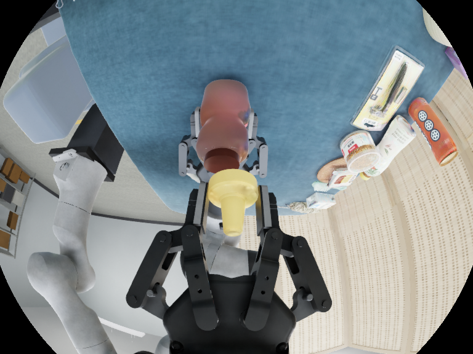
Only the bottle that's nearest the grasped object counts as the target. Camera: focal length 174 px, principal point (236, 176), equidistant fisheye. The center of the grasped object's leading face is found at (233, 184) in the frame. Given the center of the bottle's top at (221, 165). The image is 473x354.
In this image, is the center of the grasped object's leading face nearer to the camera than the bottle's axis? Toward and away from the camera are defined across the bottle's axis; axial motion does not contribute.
yes
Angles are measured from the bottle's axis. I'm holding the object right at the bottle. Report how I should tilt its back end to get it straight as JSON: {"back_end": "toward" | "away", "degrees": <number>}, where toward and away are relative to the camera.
{"back_end": "away", "degrees": 10.1}
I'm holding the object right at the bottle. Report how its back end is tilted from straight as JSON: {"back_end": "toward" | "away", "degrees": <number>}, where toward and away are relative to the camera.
{"back_end": "toward", "degrees": 10.1}
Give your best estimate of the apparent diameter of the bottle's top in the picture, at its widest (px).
36 px
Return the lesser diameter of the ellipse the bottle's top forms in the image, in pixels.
19 px
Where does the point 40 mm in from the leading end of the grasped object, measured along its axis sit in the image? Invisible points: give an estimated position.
(232, 228)
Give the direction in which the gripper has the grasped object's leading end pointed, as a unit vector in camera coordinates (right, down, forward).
[0.00, -0.78, 0.63]
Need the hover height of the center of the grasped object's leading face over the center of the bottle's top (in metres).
0.0286 m
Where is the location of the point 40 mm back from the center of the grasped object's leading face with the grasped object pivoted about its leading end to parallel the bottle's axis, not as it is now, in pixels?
(233, 230)
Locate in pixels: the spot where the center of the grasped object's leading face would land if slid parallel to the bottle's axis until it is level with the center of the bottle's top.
(233, 157)
